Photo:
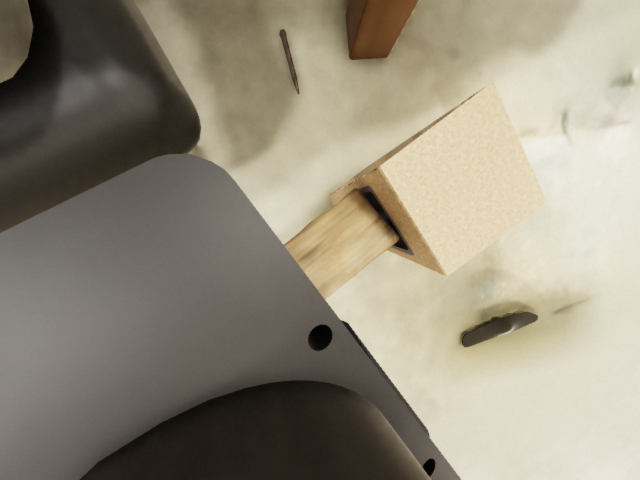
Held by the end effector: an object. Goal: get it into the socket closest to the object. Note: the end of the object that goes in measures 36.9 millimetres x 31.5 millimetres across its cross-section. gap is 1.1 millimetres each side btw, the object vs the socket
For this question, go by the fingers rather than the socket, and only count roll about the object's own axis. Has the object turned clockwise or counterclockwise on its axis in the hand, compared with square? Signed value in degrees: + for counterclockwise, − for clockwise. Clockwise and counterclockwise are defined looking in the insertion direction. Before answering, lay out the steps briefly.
Across its leading end, its midline runs from (352, 195) to (391, 241)
Square in the fingers, that would run from (355, 192) to (387, 240)
So it's rolled about 19° counterclockwise
Answer: 19
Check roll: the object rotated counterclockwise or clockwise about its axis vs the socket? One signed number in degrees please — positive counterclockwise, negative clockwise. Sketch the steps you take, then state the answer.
Across its leading end, its midline runs from (352, 195) to (391, 241)
Matched to the socket, that would run from (354, 193) to (388, 240)
So it's rolled about 15° counterclockwise
Answer: 15
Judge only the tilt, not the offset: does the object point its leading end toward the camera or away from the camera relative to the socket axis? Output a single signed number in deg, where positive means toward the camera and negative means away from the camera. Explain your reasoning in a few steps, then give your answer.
If it were straight, the object would be seen about 74° from end-on
It's seen about 71° from end-on
Its rear end leans 74 - 71 = 3° toward the camera, so its leading end points away from the camera
Answer: -3
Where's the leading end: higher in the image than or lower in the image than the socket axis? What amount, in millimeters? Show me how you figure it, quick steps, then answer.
Leading end at (372, 217), socket at (378, 220)
Gap along the axis ≈ 2.2 mm
Pushed straight in, it lands at (374, 215)
Its miss has a component of 6.1 px up in the image
Scale that way ≈ 1.68 px/mm
Offset = 6.1 / 1.68 = 3.6 mm
Answer: Higher, 3.6 mm
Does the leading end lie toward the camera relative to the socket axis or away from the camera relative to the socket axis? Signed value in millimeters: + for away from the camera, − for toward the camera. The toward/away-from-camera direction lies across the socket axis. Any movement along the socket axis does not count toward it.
-1.3
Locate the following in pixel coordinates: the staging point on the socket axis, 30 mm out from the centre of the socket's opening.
(338, 250)
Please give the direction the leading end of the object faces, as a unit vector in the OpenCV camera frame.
[0.78, -0.62, 0.05]
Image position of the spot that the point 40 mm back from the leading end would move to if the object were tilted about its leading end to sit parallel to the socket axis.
(318, 257)
